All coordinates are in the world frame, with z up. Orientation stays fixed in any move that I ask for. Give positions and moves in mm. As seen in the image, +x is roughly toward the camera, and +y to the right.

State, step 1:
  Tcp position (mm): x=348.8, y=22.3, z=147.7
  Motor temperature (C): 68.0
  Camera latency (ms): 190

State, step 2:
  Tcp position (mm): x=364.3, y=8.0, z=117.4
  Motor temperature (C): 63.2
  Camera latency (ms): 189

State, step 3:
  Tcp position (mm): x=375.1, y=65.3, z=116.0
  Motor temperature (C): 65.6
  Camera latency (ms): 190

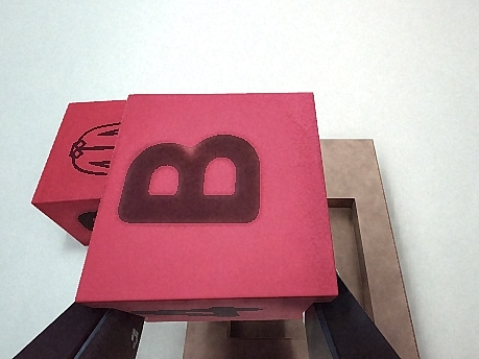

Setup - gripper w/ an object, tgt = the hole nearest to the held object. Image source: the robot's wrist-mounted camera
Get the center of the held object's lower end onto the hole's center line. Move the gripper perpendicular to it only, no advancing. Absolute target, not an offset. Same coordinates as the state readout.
x=373.7, y=90.1, z=116.0

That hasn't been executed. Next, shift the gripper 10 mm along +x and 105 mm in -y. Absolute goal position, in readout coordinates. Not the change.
x=385.1, y=-39.7, z=116.0
